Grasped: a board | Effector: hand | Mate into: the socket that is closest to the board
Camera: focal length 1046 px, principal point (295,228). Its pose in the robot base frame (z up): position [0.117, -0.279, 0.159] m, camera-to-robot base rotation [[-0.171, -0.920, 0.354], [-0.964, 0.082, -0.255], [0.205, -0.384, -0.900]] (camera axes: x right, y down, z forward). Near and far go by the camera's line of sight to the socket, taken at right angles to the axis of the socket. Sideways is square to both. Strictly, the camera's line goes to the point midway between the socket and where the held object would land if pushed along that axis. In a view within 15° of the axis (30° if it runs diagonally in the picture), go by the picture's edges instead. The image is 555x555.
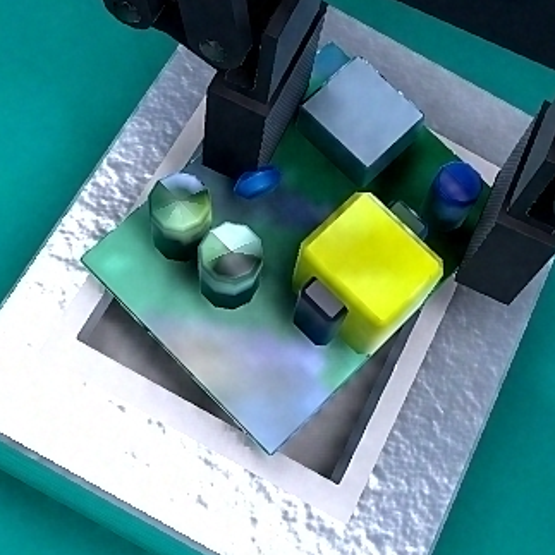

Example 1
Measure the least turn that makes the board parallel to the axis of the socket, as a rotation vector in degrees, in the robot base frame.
[8, 2, 0]
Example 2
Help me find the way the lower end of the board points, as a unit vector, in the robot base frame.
[0.04, -0.14, -0.99]
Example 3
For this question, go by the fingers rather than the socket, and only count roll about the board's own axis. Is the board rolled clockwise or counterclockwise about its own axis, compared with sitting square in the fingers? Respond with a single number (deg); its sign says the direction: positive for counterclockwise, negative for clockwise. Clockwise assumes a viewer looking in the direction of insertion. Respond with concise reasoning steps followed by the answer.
Across its lower end, its midline runs from (210,147) to (398,329)
Square in the fingers, that would run from (183,181) to (423,292)
So it's rolled about 20° clockwise
=> -20
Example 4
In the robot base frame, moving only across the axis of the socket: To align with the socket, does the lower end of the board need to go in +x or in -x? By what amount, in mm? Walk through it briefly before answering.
Move right ≈ 0.2 mm, along [-0.60, -0.80, 0.00]
Move away from the camera ≈ 0.0 mm, along [0.80, -0.60, 0.00]
x: 0.2 × -0.6 + 0.0 × 0.8 = -0.1 mm
=> -x, 0.1 mm
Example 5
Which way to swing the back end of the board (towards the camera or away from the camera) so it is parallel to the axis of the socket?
away
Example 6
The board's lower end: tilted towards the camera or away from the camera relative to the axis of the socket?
away
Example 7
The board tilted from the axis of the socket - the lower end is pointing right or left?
right
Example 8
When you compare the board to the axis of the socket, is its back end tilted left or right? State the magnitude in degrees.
left, 5 deg
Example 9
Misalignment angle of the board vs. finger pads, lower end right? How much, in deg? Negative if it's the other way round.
0
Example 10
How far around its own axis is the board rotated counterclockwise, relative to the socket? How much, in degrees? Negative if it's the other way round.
-18
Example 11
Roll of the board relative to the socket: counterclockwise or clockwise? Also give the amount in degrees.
clockwise, 18 deg
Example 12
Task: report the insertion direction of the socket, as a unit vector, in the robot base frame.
[0.00, 0.00, -1.00]
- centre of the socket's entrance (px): (293,255)
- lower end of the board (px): (302,236)
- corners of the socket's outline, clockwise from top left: (254,57), (481,183), (339,485), (74,338)
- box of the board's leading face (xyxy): [79, 44, 514, 457]
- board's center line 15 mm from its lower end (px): (312,196)
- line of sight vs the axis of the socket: 24 deg
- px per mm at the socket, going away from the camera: 6.4
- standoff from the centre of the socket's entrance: 6.8 mm
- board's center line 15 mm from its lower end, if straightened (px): (328,190)
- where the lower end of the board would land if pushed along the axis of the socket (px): (292,254)
